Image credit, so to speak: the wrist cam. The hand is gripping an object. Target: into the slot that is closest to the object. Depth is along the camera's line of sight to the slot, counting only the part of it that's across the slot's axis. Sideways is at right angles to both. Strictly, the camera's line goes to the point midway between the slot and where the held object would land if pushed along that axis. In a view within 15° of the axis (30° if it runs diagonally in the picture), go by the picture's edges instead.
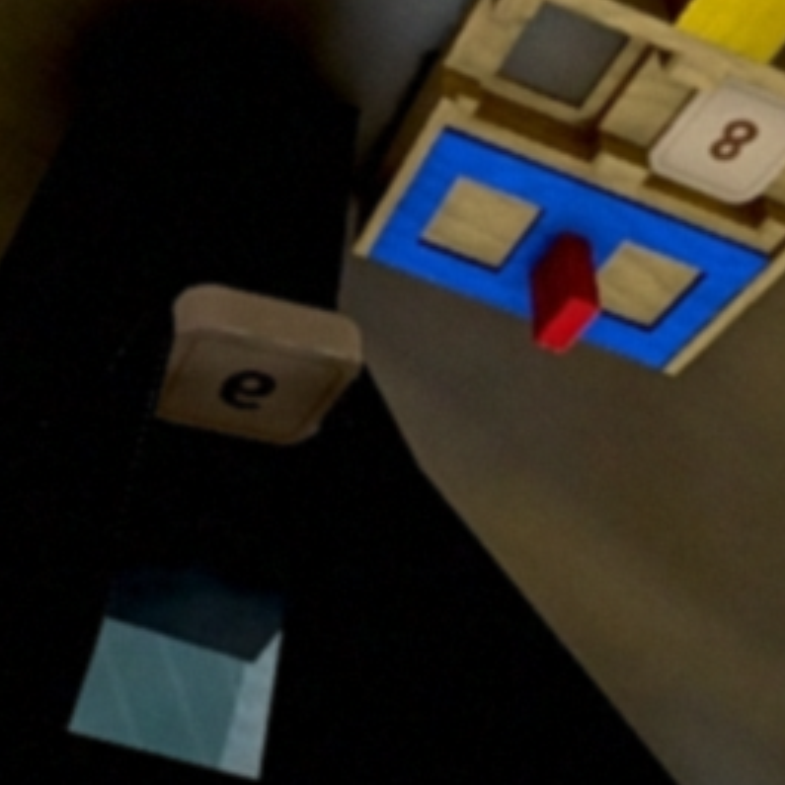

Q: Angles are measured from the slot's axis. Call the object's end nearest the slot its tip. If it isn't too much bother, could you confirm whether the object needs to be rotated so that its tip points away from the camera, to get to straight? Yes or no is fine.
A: No

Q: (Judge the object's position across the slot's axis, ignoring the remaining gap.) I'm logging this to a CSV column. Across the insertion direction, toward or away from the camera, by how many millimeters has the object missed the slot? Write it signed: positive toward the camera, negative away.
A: -2

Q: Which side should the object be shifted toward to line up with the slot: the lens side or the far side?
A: the lens side

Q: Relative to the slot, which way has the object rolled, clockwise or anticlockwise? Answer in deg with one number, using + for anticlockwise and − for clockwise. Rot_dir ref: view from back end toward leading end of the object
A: 8

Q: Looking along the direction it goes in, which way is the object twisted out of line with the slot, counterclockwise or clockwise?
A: It's twisted 8° counterclockwise out of line.

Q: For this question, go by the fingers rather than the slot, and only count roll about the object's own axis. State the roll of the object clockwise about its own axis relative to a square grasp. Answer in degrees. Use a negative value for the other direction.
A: -6
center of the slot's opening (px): x=203, y=422
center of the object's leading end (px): x=221, y=413
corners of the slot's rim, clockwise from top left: x=126, y=375, x=288, y=431, x=282, y=470, x=114, y=413
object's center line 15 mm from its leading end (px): x=250, y=366
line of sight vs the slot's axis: 40°
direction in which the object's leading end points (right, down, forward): [-0.28, 0.54, 0.79]
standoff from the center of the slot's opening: 2 mm
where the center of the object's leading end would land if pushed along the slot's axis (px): x=218, y=419
